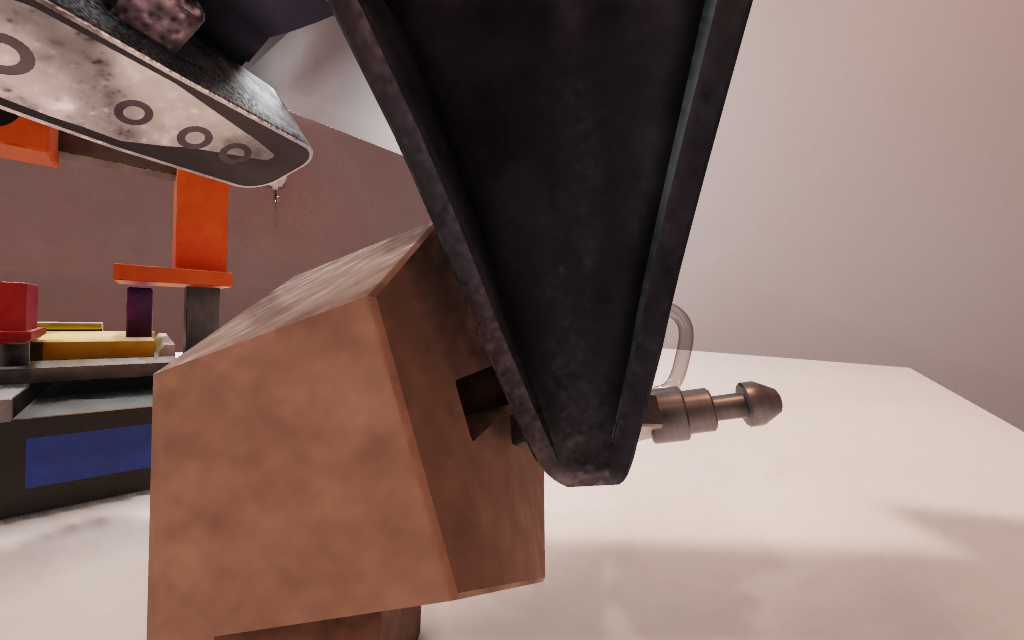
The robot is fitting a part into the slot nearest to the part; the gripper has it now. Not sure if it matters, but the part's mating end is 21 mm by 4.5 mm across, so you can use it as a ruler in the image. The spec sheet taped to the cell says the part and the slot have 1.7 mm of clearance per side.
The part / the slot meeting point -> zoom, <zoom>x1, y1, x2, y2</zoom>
<zoom>400, 170, 870, 640</zoom>
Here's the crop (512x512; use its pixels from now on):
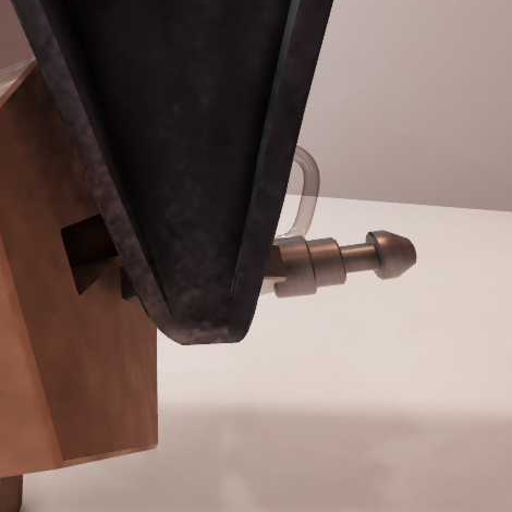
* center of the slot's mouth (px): (99, 243)
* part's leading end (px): (129, 287)
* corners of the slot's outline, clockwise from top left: (59, 229), (113, 208), (126, 253), (78, 296)
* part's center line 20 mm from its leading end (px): (273, 268)
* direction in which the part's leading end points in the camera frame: [-0.95, 0.19, 0.24]
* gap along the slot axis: 2 mm
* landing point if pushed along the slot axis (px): (116, 290)
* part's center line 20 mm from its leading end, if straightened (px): (269, 252)

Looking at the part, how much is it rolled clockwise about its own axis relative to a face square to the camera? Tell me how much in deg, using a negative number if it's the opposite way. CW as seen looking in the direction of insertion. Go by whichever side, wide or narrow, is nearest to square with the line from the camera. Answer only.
10

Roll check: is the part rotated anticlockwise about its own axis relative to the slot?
no

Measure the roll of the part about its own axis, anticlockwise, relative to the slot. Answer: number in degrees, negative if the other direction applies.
-24

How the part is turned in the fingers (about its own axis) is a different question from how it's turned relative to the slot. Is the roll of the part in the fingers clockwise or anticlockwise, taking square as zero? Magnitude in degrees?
25° clockwise

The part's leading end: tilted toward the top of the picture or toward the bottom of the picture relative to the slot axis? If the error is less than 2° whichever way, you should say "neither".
up

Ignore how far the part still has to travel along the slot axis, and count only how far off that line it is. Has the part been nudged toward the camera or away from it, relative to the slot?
Away from it

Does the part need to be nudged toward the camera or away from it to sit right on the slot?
Toward it
